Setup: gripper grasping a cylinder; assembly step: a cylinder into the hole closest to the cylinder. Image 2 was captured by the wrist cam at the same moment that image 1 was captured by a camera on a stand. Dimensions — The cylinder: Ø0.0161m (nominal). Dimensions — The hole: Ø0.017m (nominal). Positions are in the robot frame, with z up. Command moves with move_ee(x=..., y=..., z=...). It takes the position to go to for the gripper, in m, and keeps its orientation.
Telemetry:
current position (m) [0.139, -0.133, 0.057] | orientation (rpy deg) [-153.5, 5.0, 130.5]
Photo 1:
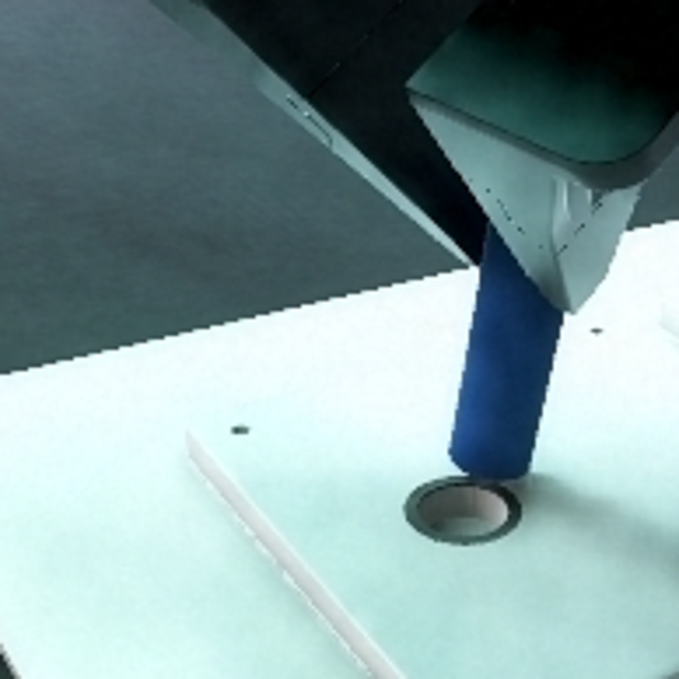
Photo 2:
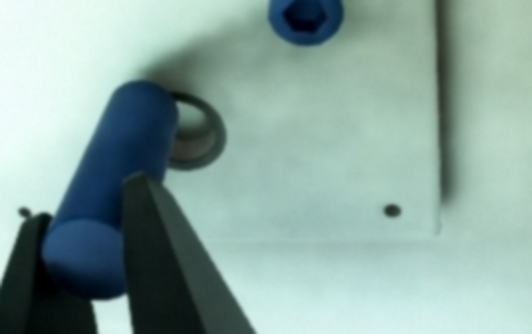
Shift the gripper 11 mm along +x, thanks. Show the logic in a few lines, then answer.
Now at [0.139, -0.133, 0.057]
Move by [0.011, 0.000, 0.000]
x: 0.139 + 0.011 = 0.150
y: -0.133 + 0.000 = -0.133
z: 0.057 + 0.000 = 0.057
Answer: move_ee(x=0.150, y=-0.133, z=0.057)
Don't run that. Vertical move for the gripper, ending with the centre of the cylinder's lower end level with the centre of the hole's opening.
move_ee(x=0.139, y=-0.133, z=0.052)
